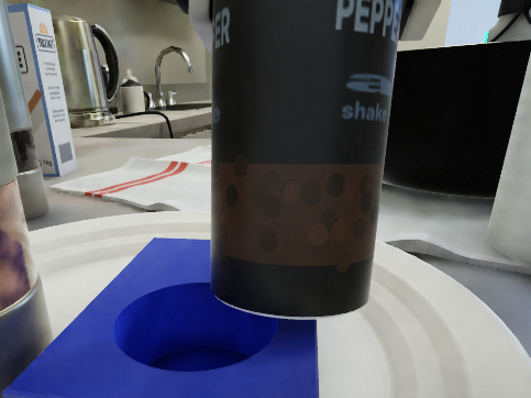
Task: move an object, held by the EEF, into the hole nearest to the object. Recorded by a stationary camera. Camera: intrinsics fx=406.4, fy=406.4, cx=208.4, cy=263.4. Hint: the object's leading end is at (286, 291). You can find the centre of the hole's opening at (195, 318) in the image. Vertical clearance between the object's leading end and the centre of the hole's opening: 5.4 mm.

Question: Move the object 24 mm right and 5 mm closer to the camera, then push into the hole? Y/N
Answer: No. That move goes the wrong way. Swing the object's top 2 deg left and 9 deg closer to the camera, pivoting on its bottom. Shift the object 24 mm left and 5 mm closer to the camera. Then push it straight in.
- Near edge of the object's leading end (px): (298, 321)
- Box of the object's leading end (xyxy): [210, 270, 368, 321]
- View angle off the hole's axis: 59 deg
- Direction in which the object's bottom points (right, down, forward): [-0.01, 0.97, 0.26]
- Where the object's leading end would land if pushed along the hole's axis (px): (286, 309)
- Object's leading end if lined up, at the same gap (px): (194, 300)
